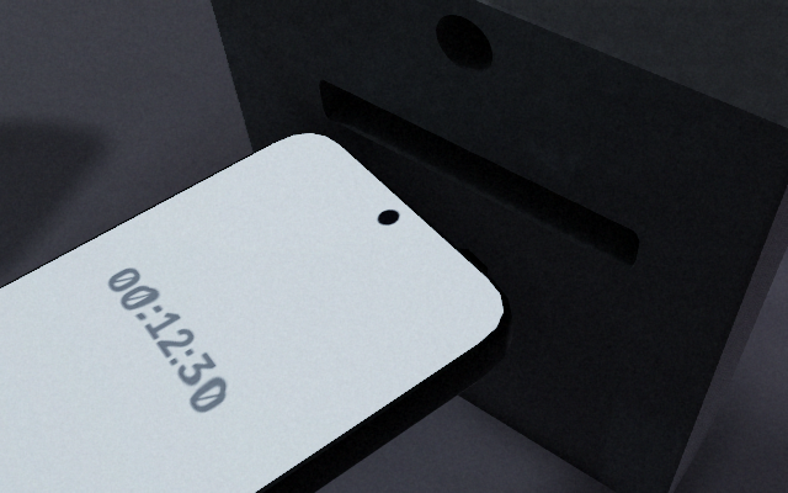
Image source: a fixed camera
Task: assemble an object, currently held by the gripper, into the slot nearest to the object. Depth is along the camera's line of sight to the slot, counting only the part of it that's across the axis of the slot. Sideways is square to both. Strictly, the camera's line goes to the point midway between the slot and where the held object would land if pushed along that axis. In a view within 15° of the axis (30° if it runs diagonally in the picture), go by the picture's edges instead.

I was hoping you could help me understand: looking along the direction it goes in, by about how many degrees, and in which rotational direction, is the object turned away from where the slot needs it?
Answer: 6° counterclockwise
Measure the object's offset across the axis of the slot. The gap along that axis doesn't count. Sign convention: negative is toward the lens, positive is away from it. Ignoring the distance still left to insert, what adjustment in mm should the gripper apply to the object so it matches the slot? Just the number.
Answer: -7.5
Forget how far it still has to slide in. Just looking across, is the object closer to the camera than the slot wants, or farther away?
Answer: farther away
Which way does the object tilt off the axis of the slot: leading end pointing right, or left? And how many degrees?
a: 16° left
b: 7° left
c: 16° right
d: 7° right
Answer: c
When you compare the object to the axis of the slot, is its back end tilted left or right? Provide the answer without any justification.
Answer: Left
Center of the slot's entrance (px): (466, 169)
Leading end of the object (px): (416, 219)
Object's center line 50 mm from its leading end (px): (189, 355)
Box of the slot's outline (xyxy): [317, 76, 641, 272]
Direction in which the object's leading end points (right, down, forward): [0.81, -0.49, 0.33]
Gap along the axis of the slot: 11.4 mm
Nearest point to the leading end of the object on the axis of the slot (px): (432, 208)
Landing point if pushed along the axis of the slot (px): (450, 182)
